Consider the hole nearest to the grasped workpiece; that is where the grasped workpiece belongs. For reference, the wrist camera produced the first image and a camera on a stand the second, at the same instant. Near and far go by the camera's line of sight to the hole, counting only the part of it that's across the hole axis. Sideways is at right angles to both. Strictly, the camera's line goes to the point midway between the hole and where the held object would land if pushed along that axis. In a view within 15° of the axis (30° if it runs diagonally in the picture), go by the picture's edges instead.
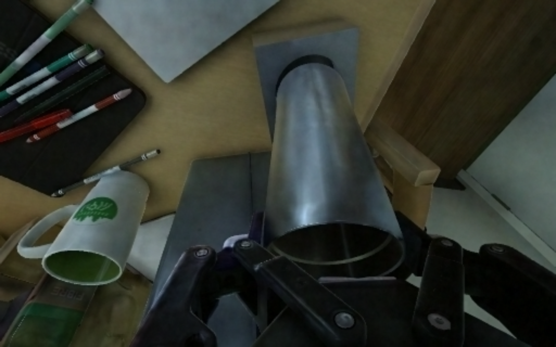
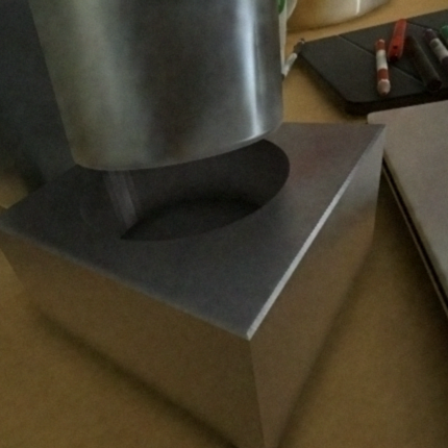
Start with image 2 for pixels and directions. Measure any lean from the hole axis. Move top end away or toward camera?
toward
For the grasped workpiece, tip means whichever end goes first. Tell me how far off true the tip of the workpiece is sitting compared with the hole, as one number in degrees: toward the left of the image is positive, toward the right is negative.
3°
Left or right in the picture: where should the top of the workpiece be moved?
Left
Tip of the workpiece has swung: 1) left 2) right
1
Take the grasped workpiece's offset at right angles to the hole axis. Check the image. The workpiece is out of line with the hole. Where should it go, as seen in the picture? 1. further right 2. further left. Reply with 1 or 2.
2
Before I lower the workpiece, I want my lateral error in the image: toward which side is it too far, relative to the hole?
The right.
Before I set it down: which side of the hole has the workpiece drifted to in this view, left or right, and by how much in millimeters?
Right, 1.6 millimeters
